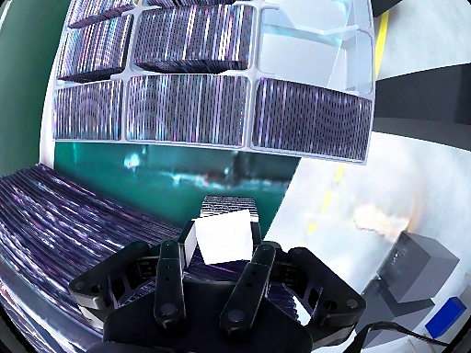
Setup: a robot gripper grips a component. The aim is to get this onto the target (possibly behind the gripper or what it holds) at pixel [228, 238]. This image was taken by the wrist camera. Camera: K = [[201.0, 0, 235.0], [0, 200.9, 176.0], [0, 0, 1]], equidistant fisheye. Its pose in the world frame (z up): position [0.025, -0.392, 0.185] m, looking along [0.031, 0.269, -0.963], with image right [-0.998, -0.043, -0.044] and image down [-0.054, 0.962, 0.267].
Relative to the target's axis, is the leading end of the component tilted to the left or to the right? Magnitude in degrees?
0.6 deg left

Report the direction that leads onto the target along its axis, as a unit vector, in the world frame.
[0.00, 0.00, -1.00]

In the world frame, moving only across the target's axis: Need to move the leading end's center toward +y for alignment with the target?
Yes

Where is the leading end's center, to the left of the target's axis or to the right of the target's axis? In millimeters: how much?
2.4 mm left

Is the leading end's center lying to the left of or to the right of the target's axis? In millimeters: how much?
2.4 mm left

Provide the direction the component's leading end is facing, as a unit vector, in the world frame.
[0.02, 0.08, -1.00]

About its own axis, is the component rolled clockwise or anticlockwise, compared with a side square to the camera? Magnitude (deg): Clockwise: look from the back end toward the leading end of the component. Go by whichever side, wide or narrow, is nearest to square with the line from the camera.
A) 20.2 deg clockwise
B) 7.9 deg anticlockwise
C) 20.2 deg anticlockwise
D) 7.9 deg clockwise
C

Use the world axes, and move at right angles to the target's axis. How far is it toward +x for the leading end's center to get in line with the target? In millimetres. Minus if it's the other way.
-2.1

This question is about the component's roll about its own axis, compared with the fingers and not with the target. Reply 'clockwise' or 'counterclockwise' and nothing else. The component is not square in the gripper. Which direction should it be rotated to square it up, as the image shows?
clockwise

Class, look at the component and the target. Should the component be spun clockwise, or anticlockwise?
clockwise

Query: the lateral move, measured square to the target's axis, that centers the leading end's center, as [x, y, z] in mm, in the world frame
[-2.1, 3.4, 0.0]
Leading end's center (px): (225, 237)
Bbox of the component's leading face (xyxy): [190, 207, 258, 263]
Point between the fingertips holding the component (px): (223, 231)
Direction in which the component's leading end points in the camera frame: [0.02, -0.19, 0.98]
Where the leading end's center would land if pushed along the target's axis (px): (226, 235)
